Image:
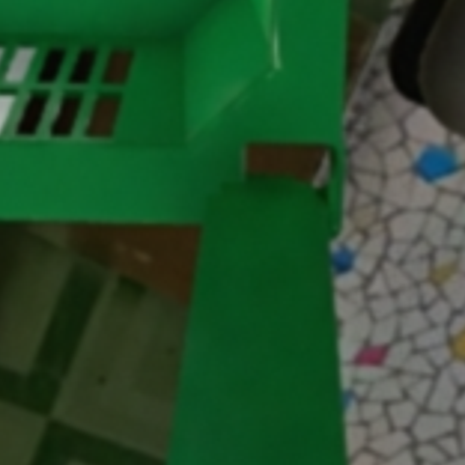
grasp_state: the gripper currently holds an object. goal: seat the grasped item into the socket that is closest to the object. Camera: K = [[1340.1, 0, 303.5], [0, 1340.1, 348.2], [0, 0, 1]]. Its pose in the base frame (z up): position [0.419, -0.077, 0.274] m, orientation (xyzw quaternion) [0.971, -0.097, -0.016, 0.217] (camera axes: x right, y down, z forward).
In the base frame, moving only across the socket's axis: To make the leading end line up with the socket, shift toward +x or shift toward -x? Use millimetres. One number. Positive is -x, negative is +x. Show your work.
Move to the right ≈ 3.3 mm, along [0.98, -0.22, 0.00]
Move away from the viewer ≈ -4.5 mm, along [-0.22, -0.98, 0.00]
x: 3.3 × 0.98 + -4.5 × -0.22 = 4.2 mm
Answer: -4.2
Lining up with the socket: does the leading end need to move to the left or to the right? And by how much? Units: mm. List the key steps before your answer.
Leading end at (268, 225), socket at (288, 188)
Gap along the axis ≈ 6.1 mm
Pushed straight in, it lands at (268, 213)
Its miss has a component of 19.3 px to the left
Scale that way ≈ 5.81 px/mm
Offset = 19.3 / 5.81 = 3.3 mm
Answer: Right, 3.3 mm
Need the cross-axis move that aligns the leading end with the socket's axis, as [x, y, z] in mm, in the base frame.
[4.2, 3.7, 0.0]
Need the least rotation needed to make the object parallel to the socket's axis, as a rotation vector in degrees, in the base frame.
[-1, 0, 0]
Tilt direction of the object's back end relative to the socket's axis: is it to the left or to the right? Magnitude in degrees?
0°
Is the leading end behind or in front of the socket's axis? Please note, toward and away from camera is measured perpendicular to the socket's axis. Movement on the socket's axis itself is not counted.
Behind
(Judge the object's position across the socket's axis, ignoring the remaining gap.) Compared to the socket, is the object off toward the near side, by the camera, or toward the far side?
Toward the far side, 4.5 mm.
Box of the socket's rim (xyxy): [240, 141, 337, 234]
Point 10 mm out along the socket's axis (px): (288, 208)
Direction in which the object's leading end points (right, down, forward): [-0.01, -0.44, 0.90]
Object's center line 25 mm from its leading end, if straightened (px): (266, 281)
